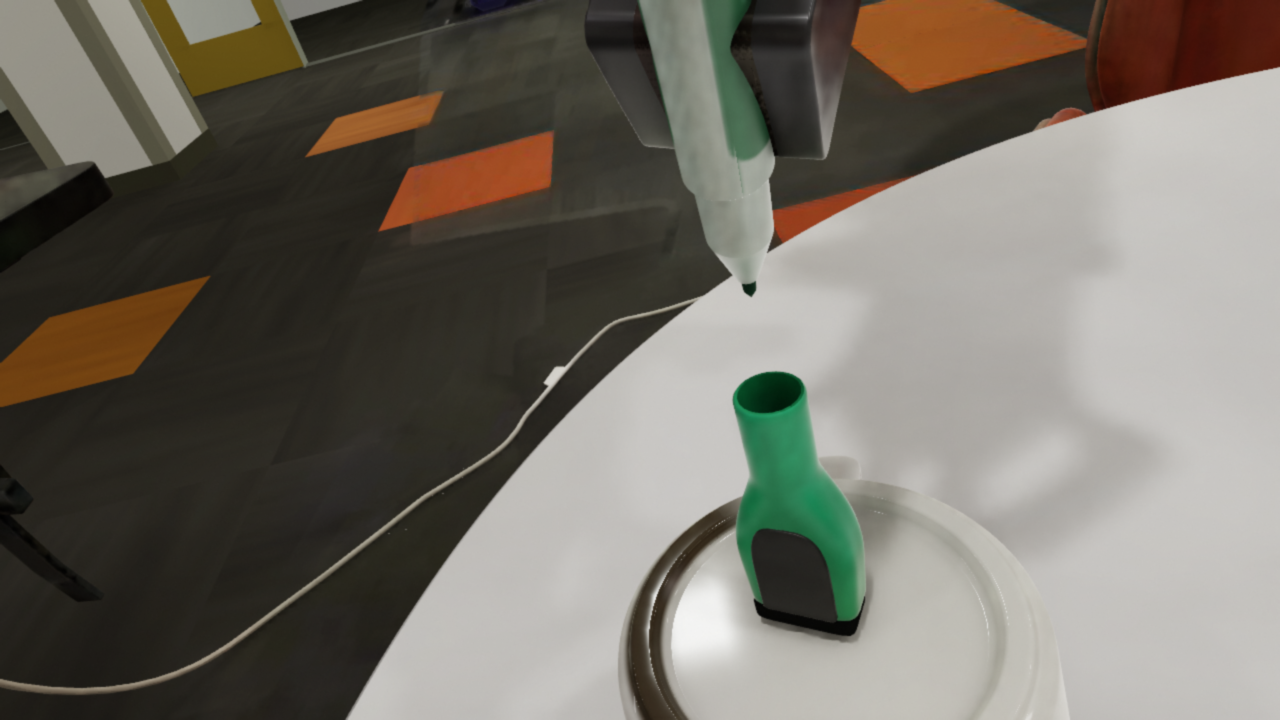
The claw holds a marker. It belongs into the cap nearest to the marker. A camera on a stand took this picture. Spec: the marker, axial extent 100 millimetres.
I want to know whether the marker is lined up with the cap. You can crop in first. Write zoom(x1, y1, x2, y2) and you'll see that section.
zoom(560, 110, 990, 540)
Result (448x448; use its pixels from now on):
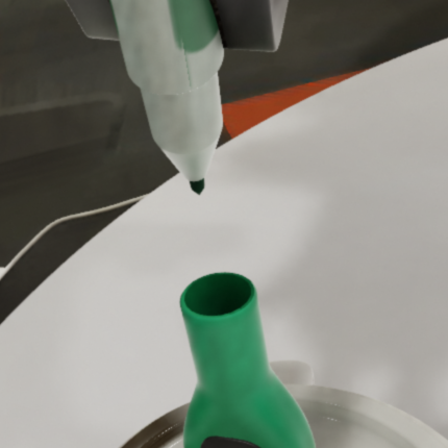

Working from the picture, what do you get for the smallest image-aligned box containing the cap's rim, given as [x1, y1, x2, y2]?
[184, 274, 251, 316]

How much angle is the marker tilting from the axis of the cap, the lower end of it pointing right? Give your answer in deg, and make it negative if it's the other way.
-1

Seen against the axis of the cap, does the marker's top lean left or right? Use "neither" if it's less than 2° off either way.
neither

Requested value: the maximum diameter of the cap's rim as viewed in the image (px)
67

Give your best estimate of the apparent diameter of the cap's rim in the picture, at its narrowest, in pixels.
40

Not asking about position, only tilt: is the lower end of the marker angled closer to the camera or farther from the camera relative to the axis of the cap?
farther

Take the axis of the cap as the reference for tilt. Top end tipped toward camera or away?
toward

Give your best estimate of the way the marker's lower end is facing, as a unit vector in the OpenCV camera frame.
[0.22, 0.51, 0.83]

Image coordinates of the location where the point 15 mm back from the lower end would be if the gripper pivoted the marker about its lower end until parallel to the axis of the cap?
[178, 89]

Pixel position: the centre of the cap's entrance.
[217, 294]

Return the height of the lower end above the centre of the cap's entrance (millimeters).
16.0

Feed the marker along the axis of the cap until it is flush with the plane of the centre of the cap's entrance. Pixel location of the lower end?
[218, 292]

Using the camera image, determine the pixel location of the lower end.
[199, 195]

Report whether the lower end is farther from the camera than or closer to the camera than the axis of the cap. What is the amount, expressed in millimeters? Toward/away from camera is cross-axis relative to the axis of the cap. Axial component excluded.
0.4 mm farther

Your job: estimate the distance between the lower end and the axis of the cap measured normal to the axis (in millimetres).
0.5
